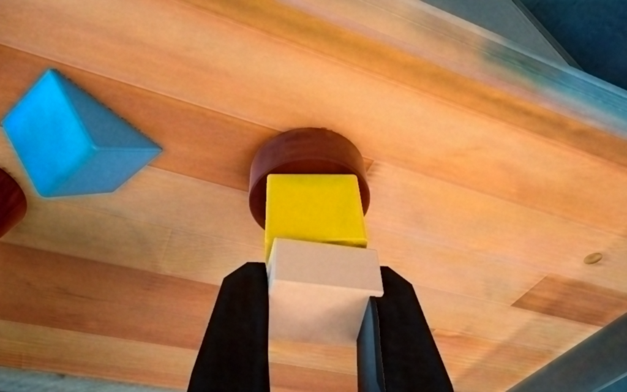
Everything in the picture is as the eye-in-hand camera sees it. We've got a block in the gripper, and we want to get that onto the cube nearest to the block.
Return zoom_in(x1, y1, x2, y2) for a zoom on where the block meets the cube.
zoom_in(220, 160, 400, 340)
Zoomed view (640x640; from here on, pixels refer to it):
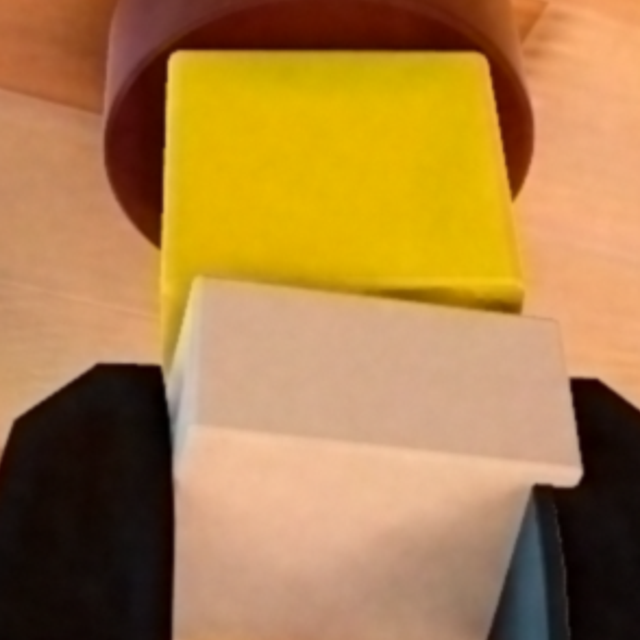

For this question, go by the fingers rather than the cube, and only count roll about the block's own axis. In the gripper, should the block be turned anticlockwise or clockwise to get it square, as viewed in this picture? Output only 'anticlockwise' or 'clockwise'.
anticlockwise

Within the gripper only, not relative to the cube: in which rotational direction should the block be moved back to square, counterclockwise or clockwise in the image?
Counterclockwise

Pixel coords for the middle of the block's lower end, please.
(340, 405)

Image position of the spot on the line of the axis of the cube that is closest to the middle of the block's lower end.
(337, 419)

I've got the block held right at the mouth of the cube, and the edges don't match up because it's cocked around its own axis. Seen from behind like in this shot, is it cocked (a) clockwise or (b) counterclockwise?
a

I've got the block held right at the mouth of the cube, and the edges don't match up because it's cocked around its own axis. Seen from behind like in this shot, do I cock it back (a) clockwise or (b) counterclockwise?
b

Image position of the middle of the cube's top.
(336, 401)

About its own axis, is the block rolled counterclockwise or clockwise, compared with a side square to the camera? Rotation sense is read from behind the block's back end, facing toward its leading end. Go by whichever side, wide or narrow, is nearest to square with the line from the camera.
clockwise

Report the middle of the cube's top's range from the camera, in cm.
14.2 cm

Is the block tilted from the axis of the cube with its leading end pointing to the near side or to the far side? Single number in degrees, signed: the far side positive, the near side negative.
-0.8

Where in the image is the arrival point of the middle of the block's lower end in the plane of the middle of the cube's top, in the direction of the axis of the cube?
(339, 387)

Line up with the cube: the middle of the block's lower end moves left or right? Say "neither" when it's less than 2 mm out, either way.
neither

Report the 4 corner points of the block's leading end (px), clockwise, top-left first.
(194, 269), (562, 316), (463, 518), (140, 484)

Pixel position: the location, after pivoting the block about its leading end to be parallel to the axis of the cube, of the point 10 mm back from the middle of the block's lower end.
(347, 511)

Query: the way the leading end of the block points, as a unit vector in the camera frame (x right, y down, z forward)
[-0.02, -0.70, 0.71]

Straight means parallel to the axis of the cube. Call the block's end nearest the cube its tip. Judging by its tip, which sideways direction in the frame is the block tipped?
Right

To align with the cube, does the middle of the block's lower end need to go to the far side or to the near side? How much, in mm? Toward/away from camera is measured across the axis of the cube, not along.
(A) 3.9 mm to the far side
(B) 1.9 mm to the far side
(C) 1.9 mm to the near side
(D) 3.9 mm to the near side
B

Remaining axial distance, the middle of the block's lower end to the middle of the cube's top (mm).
1.8 mm

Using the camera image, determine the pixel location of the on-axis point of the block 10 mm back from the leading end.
(343, 512)
